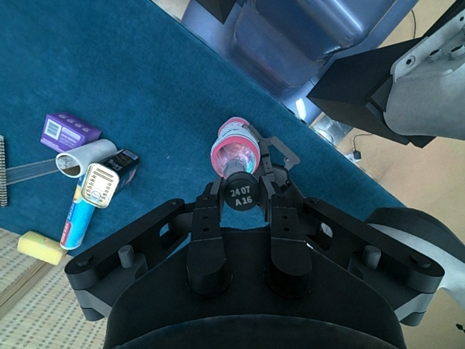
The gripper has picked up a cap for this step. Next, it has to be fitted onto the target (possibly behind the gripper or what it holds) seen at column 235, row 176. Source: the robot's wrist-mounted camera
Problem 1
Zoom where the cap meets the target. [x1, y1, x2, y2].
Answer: [190, 130, 290, 230]
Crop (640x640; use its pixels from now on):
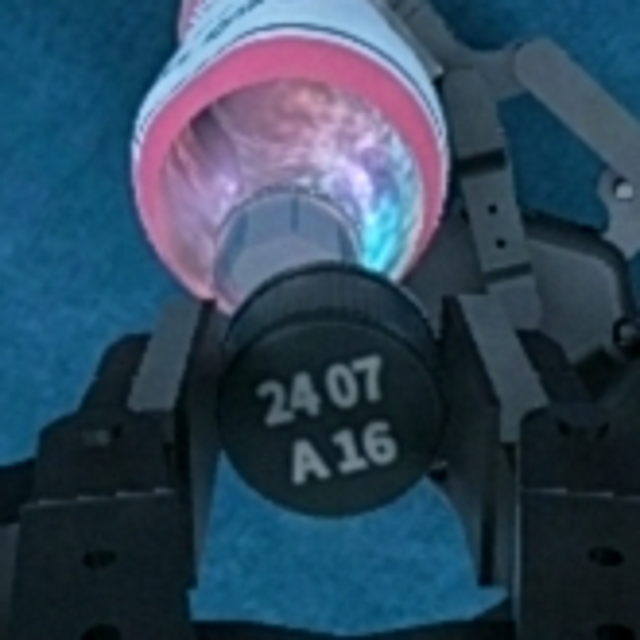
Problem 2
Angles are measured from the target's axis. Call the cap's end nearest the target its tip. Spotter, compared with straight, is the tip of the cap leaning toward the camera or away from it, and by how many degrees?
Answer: Away from the camera, 7°
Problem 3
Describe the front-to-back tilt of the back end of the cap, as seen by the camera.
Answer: Leaning toward the camera
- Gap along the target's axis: 30.0 mm
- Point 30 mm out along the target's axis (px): (286, 391)
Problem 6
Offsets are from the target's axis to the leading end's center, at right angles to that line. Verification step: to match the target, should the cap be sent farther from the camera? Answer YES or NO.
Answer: YES
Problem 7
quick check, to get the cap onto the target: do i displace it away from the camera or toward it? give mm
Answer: away from the camera, 4.8 mm
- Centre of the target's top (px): (287, 296)
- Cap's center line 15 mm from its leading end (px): (331, 409)
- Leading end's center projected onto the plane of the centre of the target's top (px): (323, 270)
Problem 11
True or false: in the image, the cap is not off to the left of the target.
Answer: True
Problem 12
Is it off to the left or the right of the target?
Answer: right
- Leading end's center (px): (329, 362)
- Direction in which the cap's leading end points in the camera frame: [0.03, -0.34, 0.94]
